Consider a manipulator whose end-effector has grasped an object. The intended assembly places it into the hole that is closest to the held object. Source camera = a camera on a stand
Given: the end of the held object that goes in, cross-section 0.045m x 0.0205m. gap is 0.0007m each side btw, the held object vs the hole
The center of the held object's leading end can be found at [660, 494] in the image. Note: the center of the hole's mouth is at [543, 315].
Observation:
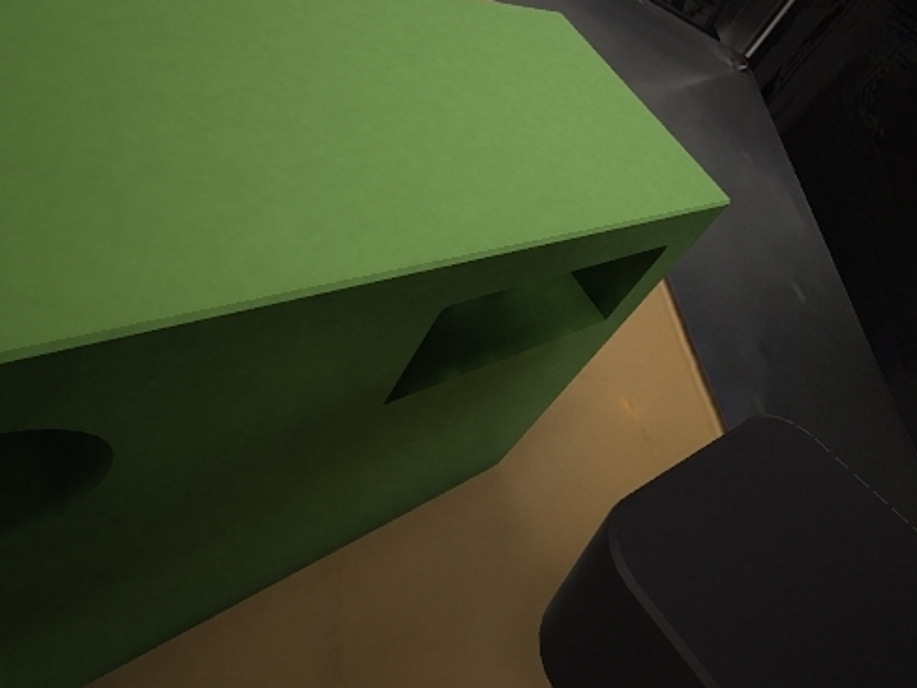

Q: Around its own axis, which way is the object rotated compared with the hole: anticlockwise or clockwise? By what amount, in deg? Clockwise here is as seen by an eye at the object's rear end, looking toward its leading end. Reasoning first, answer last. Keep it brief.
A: Across its leading end, its midline runs from [631, 538] to [692, 444]
Matched to the hole, that would run from [633, 537] to [690, 445]
So it's rolled about 2° clockwise
Answer: 2° clockwise

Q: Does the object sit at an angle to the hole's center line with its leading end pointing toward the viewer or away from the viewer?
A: Away

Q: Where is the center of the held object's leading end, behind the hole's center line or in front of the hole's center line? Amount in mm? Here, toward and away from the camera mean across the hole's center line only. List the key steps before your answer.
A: Leading end at [660, 494], hole at [543, 315]
Gap along the axis ≈ 30.0 mm
Pushed straight in, it lands at [540, 321]
Its miss has a component of 3.0 px away from the viewer
Scale that way ≈ 2.04 px/mm
Offset = 3.0 / 2.04 = 1.5 mm
Answer: 1.5 mm behind

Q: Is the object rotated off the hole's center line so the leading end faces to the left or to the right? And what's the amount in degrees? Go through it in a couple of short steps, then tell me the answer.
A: Leading end at [660, 494]
20 mm back along its center line: [777, 623]
If it were straight, that would be at [758, 636]
The difference has a component of 22.7 px to the right
At about 8.29 px/mm, that's 22.7 / 8.29 = 2.7 mm
Its rear end leans asin(2.7 / 20) = 8° that way, so its leading end points to the left
Answer: 8° left
